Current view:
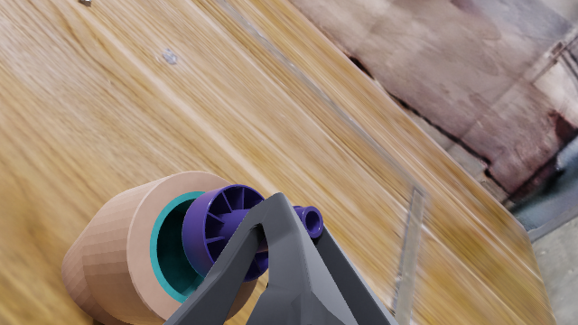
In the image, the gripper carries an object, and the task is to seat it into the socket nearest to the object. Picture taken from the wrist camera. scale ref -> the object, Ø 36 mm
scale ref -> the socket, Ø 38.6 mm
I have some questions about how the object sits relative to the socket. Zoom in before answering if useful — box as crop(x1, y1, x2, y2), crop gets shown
crop(100, 45, 380, 325)
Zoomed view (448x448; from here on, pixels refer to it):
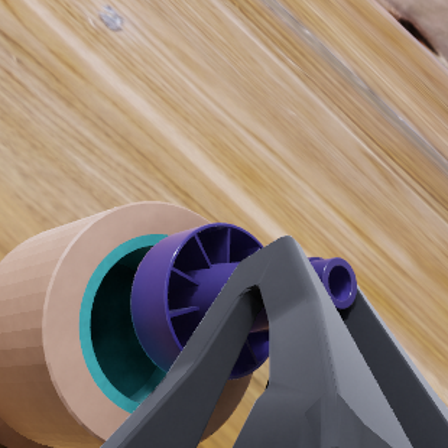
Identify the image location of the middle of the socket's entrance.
(163, 324)
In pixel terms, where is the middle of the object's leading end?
(186, 305)
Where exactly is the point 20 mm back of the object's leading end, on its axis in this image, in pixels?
(241, 297)
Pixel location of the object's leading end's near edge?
(127, 313)
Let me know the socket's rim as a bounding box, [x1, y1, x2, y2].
[90, 245, 227, 406]
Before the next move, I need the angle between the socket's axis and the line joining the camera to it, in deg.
32°
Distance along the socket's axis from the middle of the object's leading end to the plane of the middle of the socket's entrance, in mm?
4.1 mm
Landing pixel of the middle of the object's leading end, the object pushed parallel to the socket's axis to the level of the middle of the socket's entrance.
(177, 307)
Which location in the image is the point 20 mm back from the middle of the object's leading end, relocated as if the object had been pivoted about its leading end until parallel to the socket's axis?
(236, 298)
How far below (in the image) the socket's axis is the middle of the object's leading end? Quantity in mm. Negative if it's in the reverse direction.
-3.6
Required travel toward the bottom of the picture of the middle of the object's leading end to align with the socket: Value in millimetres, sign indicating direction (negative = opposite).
3.6
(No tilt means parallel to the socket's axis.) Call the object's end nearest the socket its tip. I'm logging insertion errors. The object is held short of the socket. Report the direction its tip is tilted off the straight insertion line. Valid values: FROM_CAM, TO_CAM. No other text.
TO_CAM
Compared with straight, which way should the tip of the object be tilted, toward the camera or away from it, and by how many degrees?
Away from the camera, 4°
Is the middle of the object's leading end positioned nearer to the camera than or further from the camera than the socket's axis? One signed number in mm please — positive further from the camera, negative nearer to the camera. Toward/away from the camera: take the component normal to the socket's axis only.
4.5
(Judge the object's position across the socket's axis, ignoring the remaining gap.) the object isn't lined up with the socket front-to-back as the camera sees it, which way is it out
back, away from the camera
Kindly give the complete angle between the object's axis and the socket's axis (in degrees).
4°
